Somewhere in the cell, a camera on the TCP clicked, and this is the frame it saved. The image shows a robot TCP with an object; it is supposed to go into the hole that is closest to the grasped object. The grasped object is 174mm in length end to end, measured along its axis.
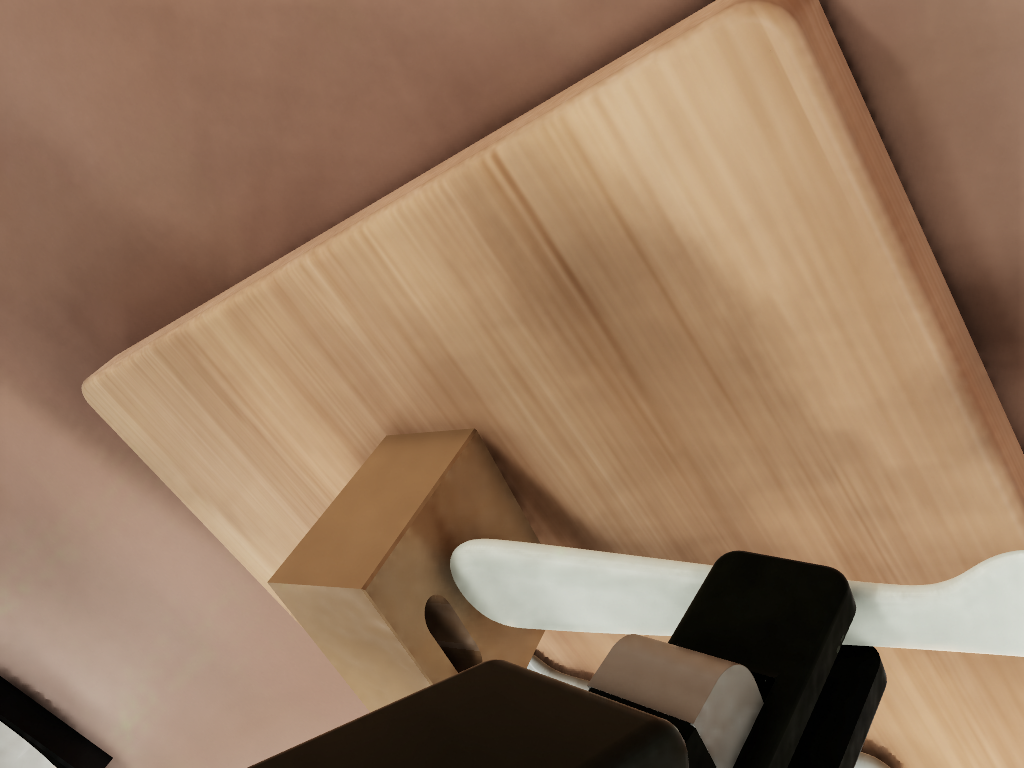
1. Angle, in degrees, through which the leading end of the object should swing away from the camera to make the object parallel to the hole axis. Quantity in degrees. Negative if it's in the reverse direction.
-1
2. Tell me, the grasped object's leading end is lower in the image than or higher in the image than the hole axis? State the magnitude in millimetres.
Higher, 12 mm
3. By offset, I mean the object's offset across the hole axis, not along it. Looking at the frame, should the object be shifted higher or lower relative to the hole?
Lower
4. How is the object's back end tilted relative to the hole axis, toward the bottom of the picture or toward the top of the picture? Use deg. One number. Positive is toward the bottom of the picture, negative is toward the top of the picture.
+1
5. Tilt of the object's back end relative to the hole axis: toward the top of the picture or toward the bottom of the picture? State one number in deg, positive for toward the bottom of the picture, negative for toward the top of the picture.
+1
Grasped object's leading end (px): (459, 580)
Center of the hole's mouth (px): (454, 639)
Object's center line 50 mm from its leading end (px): (669, 599)
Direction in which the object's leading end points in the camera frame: [-0.79, 0.08, 0.60]
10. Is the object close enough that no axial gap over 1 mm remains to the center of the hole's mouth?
Yes
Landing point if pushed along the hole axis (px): (458, 580)
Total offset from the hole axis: 12 mm
